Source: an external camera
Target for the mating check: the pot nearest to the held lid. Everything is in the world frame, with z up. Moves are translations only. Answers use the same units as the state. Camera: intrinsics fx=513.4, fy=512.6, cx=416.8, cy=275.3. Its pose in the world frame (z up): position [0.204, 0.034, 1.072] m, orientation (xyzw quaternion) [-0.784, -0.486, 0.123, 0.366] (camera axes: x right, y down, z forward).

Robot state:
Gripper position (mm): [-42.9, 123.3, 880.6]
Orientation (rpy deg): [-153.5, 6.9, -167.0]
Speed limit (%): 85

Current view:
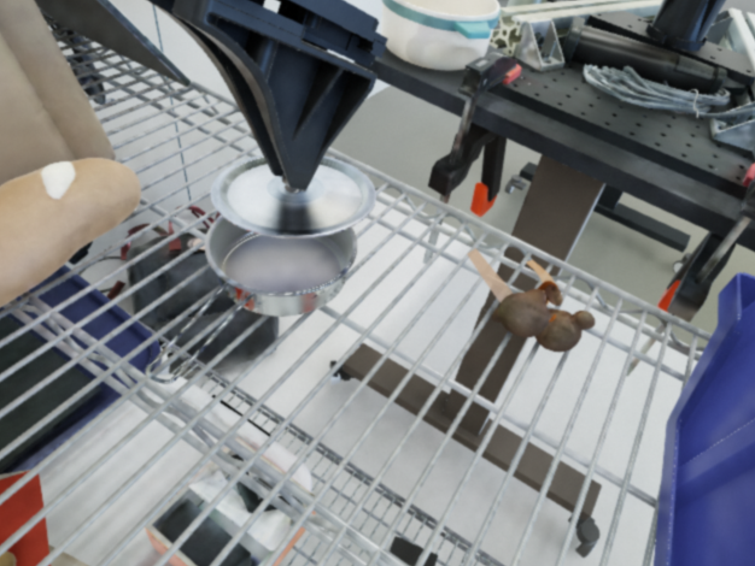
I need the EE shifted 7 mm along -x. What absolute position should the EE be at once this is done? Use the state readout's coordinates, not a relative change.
[-49.9, 123.3, 880.6]
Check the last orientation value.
[-153.5, 6.9, -167.0]
